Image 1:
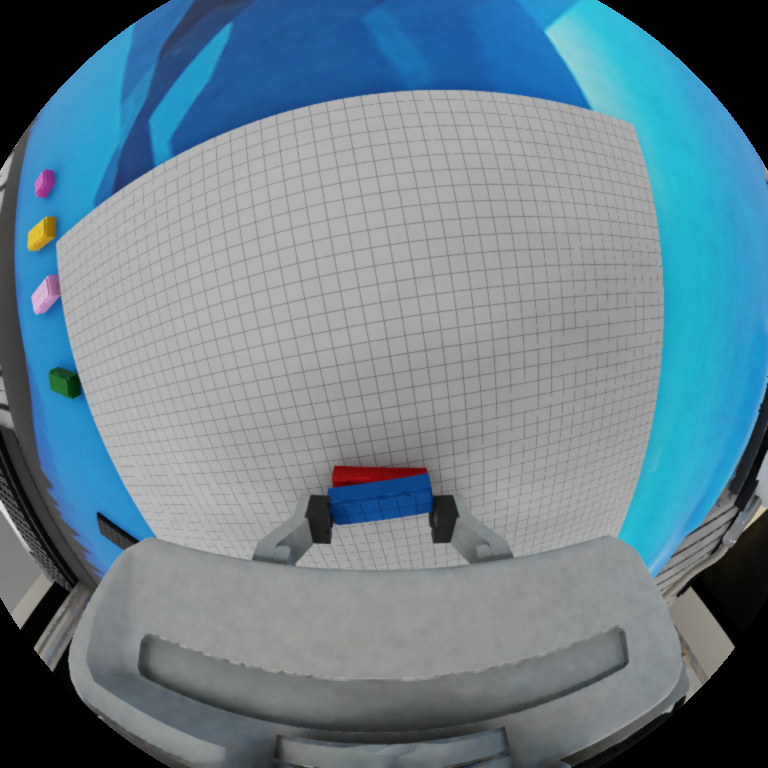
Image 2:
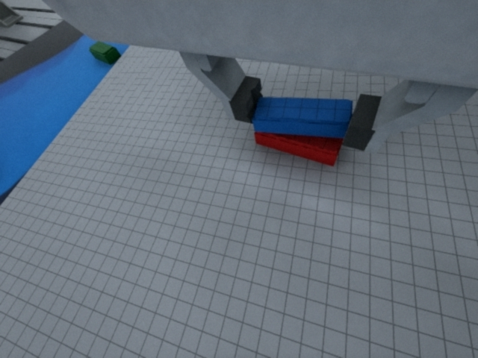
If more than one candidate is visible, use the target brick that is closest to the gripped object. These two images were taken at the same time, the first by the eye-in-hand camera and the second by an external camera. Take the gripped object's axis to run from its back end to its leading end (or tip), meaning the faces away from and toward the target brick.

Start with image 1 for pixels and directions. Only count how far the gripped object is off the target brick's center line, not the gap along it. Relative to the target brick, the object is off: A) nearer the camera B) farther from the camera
A

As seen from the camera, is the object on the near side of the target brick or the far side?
near

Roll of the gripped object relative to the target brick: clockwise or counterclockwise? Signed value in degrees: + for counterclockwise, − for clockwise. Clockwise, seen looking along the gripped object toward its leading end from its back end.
13

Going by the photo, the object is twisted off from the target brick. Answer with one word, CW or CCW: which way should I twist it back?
CW

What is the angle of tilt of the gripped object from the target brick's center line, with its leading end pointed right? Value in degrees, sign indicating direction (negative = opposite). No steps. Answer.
0

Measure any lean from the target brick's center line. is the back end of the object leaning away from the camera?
yes

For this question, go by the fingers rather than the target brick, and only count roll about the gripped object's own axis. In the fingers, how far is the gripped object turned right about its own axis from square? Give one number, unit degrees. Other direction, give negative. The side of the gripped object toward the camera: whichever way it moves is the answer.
-12

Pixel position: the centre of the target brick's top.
(380, 493)

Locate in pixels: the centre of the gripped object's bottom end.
(380, 493)

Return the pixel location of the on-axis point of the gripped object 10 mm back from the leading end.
(380, 508)

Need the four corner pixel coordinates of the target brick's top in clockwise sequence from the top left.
(333, 480), (427, 482), (424, 503), (334, 502)

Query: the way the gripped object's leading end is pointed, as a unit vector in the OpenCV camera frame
[-0.03, -0.38, 0.92]

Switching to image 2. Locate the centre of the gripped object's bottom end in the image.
(299, 122)

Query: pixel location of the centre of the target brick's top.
(297, 131)

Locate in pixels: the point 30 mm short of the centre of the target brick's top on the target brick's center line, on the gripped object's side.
(301, 85)

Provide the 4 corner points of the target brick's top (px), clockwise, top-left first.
(265, 113), (344, 132), (336, 152), (255, 130)

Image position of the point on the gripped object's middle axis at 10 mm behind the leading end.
(300, 110)

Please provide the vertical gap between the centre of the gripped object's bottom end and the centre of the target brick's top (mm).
3.9 mm

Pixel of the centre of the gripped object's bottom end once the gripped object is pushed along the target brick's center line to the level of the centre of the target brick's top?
(299, 127)

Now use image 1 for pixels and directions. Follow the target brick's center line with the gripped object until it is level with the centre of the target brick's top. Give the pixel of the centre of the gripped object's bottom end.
(380, 488)
